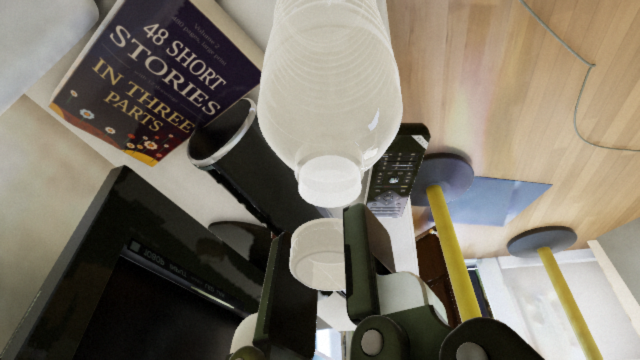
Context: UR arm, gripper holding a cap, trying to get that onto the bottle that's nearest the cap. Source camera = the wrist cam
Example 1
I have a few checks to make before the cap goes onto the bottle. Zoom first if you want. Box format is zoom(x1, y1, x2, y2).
zoom(250, 140, 410, 300)
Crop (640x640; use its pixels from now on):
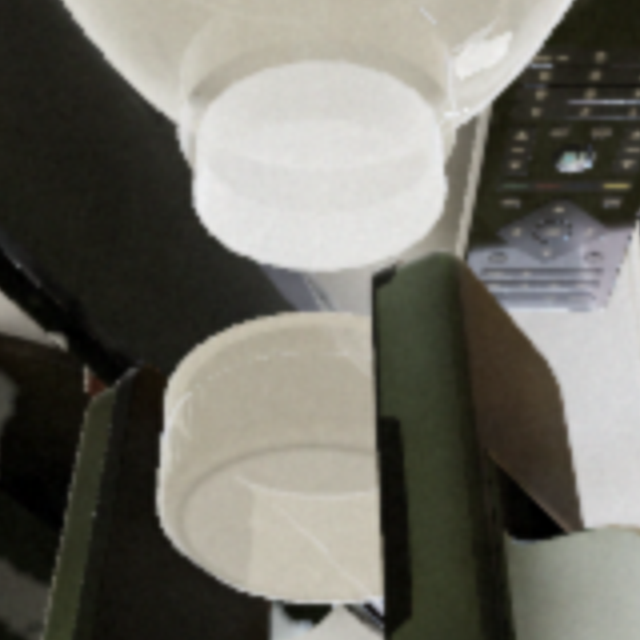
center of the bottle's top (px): (319, 201)
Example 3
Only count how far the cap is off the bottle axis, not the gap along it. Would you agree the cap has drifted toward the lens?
No
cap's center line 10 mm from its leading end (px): (319, 513)
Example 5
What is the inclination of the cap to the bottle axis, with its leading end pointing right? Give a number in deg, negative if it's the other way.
+1
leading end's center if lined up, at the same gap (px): (320, 331)
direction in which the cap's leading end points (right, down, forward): [0.04, -0.66, 0.75]
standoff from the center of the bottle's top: 13.1 mm
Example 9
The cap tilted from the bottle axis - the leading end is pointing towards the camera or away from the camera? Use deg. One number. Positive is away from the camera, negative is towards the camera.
+9
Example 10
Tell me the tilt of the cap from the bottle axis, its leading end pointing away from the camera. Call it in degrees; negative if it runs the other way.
+9
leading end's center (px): (320, 414)
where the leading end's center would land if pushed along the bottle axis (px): (319, 290)
